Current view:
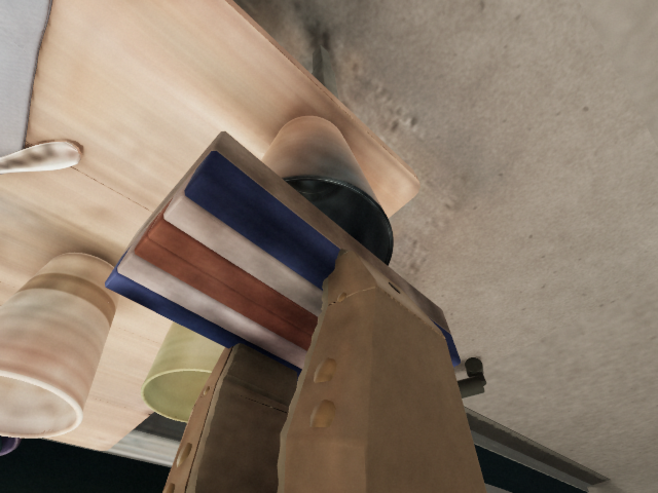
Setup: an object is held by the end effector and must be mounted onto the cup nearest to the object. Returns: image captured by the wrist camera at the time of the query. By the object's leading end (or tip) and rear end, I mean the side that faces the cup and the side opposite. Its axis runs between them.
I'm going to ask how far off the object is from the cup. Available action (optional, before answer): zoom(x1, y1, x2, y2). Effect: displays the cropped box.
zoom(50, 70, 460, 480)
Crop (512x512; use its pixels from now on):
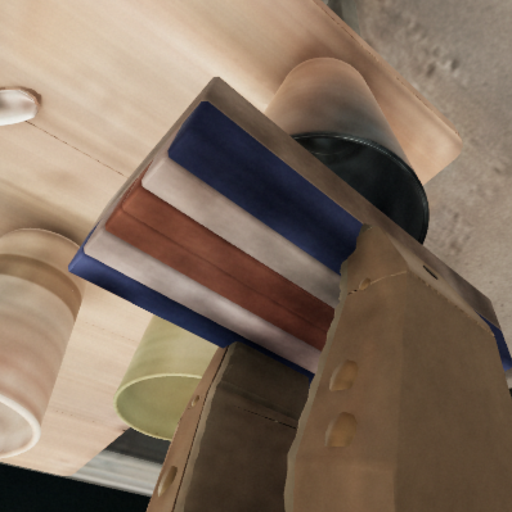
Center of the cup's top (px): [324, 228]
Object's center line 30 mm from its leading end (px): [318, 324]
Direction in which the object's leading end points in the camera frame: [-0.03, -0.62, 0.78]
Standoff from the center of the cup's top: 7.5 mm
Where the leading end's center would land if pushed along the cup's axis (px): [320, 241]
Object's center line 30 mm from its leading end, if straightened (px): [319, 326]

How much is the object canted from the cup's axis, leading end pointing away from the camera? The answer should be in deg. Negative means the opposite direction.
1.3

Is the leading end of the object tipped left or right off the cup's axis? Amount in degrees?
Right, 0.7°

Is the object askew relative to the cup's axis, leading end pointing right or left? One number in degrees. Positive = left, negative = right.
-0.7

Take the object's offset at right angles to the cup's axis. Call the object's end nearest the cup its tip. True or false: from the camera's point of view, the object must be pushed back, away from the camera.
False

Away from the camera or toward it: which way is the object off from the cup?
away
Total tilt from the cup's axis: 1.4°
